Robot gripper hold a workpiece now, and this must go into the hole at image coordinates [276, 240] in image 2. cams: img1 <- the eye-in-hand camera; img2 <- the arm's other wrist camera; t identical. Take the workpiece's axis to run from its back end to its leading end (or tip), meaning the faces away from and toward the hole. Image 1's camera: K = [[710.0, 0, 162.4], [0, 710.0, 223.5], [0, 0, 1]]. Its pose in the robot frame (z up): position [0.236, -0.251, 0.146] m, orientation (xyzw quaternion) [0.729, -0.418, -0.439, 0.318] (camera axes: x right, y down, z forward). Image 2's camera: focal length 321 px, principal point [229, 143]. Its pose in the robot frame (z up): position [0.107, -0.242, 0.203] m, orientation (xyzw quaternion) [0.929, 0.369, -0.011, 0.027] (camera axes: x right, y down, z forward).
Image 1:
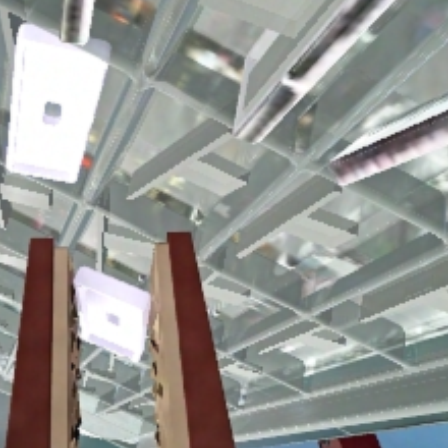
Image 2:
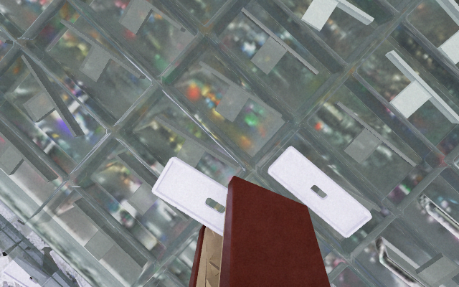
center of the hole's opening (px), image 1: [174, 187]
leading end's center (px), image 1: [116, 311]
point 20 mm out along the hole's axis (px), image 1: [122, 302]
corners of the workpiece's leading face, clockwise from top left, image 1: [80, 263], [153, 293], [144, 348], [89, 324]
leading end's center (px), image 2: [215, 204]
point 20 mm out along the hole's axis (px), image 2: [284, 265]
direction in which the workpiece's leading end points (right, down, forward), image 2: [0.06, -0.02, 1.00]
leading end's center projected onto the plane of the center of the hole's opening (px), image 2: [219, 195]
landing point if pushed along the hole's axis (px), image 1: [147, 243]
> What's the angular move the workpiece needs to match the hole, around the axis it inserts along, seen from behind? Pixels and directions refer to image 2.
12 degrees clockwise
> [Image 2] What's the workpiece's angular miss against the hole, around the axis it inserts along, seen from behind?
12 degrees counterclockwise
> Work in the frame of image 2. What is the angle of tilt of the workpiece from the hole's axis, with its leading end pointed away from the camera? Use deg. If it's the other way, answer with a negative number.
+1
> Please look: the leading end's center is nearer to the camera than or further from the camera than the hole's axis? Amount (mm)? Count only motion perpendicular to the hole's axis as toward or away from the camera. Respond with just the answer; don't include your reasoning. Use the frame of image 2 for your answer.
nearer, 16.5 mm
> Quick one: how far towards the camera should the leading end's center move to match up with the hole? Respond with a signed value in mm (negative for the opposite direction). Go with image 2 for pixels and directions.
-16.5
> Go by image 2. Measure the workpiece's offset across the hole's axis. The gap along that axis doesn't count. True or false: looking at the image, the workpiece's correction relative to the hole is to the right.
True
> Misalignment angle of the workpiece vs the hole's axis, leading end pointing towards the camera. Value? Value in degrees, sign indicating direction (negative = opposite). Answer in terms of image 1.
+2
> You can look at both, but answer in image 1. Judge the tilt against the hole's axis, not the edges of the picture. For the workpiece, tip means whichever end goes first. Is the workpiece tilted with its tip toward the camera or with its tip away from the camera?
It's tilted 2° with its tip toward the camera.
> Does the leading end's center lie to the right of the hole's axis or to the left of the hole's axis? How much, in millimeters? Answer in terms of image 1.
left, 0.3 mm
